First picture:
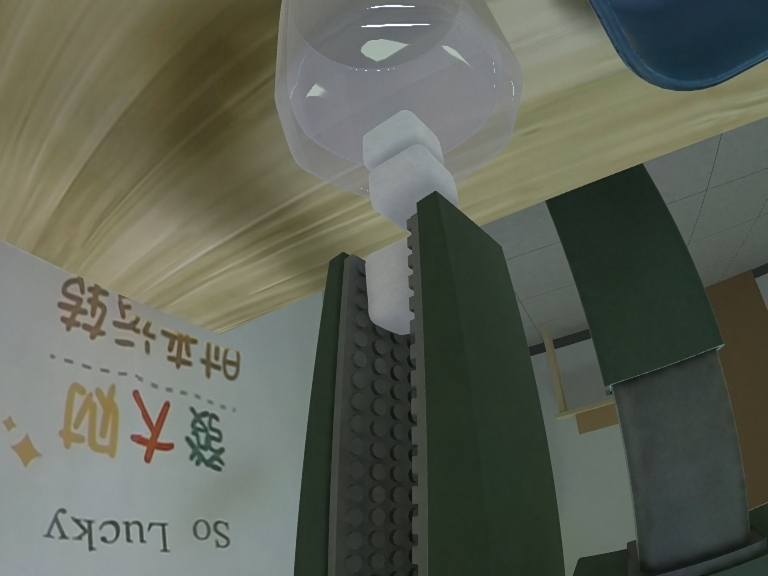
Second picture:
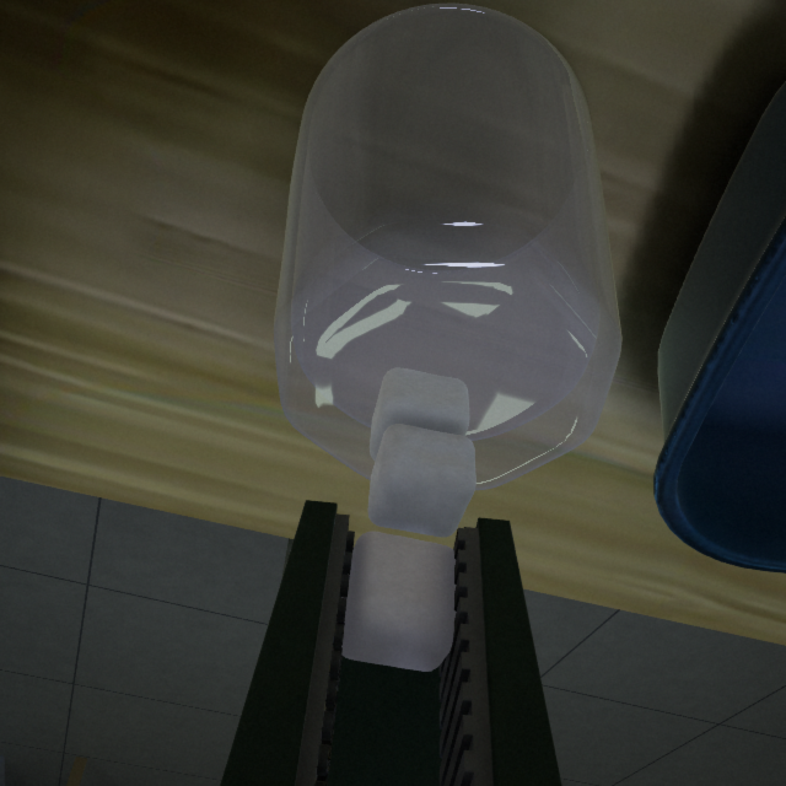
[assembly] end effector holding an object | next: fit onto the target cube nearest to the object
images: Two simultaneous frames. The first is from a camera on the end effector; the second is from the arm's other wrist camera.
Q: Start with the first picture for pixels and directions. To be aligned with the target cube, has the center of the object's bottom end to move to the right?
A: Yes

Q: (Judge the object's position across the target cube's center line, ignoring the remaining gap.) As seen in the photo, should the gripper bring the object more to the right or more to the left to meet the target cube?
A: It should bring it more to the right.

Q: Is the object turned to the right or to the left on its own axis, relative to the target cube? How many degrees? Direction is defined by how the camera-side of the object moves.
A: 1 deg right
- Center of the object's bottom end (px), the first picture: [407, 250]
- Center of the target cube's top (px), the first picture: [417, 211]
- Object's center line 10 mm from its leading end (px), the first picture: [413, 293]
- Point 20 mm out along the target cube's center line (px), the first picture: [431, 289]
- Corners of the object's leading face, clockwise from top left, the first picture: [361, 253], [424, 223], [453, 248], [394, 273]
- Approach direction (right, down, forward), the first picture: [-0.09, -0.89, 0.45]
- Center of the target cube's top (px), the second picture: [420, 511]
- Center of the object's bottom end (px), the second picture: [402, 553]
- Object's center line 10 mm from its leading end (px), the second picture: [398, 612]
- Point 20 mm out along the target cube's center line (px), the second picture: [416, 620]
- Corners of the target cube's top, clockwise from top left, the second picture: [386, 475], [476, 492], [450, 543], [367, 529]
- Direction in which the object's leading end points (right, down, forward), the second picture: [0.06, -0.69, 0.72]
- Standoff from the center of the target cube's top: 0.0101 m
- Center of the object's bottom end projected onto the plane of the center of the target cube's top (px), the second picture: [404, 502]
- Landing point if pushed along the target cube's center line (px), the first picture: [402, 213]
